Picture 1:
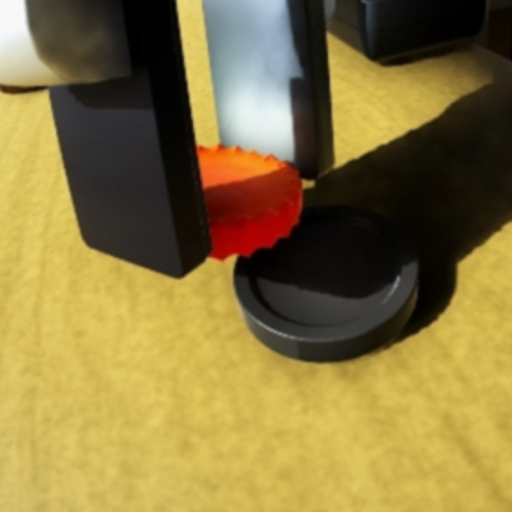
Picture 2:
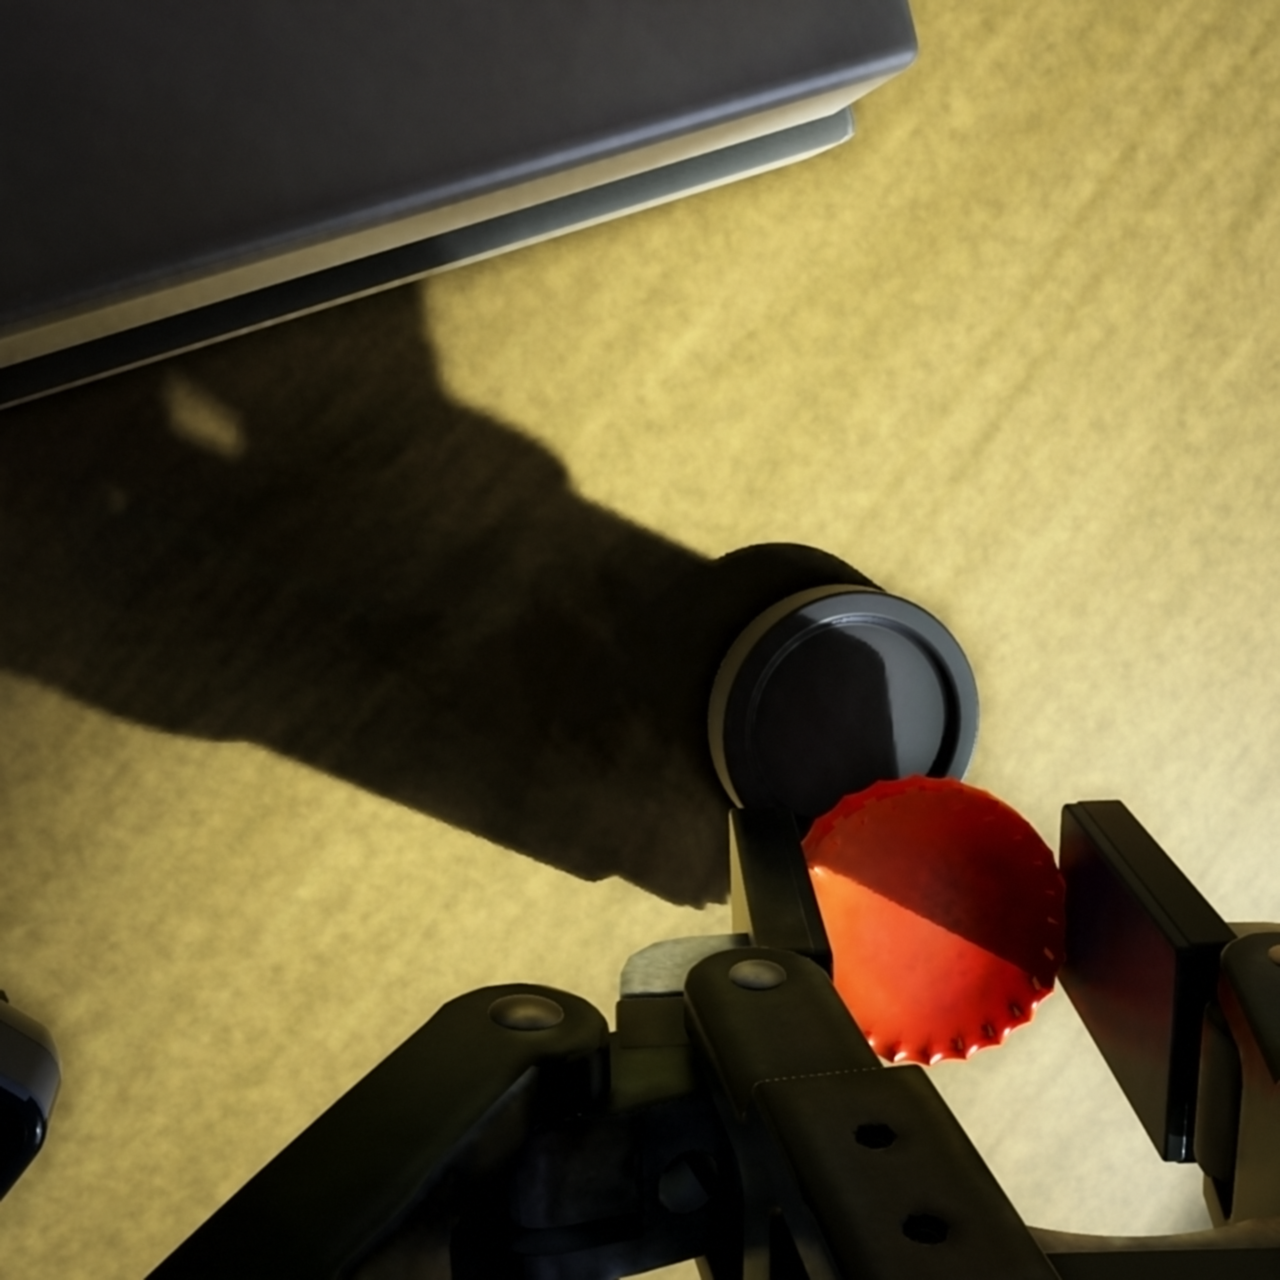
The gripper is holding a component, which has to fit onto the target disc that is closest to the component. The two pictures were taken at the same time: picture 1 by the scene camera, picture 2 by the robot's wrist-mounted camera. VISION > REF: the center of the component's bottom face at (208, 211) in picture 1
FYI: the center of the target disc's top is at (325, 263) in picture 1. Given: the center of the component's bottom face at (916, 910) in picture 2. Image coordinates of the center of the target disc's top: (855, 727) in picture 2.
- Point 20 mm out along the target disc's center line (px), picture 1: (315, 166)
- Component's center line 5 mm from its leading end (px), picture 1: (207, 185)
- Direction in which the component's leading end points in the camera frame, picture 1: [0.01, 0.93, 0.38]
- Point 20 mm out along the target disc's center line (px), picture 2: (929, 768)
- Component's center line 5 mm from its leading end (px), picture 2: (925, 924)
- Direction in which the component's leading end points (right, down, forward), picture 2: [-0.02, -0.13, 0.99]
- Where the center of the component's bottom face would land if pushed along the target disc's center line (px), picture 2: (886, 887)
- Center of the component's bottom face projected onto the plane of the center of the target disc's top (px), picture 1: (218, 246)
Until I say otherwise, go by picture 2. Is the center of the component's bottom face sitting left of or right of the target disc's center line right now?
Right
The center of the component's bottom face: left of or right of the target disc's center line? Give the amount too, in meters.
Right, 0.0045 m
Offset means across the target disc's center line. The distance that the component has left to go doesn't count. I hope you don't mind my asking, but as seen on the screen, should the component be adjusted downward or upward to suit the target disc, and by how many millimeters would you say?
Upward, 19.7 mm
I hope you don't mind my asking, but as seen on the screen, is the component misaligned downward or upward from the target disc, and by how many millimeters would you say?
Downward, 19.7 mm
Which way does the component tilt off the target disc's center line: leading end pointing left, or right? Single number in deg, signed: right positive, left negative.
13
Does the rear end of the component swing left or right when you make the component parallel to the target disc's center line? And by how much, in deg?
Right, 13 degrees
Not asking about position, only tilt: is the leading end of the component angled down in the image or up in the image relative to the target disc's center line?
Down
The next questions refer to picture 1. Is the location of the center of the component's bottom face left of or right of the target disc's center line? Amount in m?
Left, 0.0178 m
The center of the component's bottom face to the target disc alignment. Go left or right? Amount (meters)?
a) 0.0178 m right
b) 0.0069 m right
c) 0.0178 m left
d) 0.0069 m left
a
